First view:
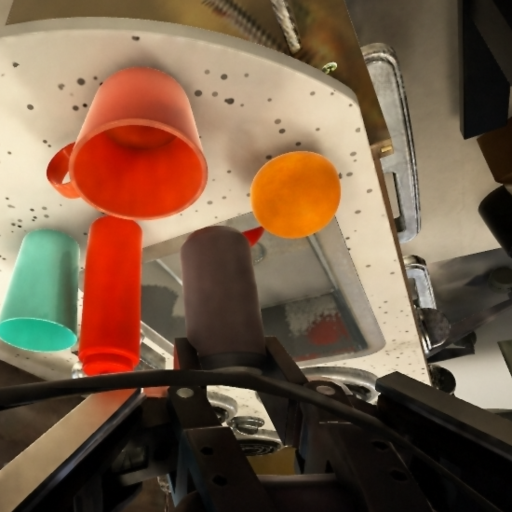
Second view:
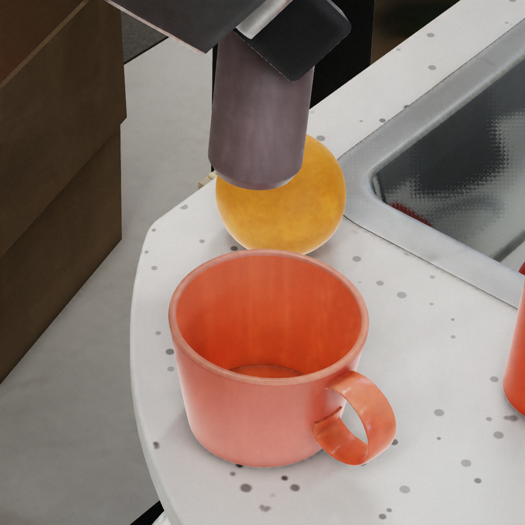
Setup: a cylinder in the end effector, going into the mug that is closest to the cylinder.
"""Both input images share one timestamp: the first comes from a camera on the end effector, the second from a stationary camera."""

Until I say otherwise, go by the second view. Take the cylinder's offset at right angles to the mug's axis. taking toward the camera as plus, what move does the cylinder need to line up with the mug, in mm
+31.1 mm
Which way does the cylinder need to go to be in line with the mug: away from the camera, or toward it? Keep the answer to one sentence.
It needs to go toward the camera.
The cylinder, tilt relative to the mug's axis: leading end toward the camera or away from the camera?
Toward
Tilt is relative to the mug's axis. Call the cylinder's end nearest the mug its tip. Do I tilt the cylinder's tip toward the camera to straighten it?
No.
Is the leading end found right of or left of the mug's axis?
Left
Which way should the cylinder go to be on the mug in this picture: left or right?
right
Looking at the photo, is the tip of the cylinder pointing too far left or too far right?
It's pointing too far left.
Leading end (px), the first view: [213, 241]
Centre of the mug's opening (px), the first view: [137, 177]
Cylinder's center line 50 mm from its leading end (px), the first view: [228, 363]
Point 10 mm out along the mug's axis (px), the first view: [136, 195]
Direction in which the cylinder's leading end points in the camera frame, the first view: [-0.04, -0.91, 0.41]
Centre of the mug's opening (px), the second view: [269, 314]
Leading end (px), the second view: [254, 169]
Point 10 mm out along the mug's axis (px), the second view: [270, 287]
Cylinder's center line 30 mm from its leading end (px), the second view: [263, 78]
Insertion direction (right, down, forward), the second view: [-0.03, 0.76, 0.65]
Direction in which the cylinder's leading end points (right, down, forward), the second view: [-0.10, 0.82, 0.56]
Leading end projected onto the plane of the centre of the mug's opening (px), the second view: [251, 243]
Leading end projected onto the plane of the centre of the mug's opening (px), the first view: [211, 188]
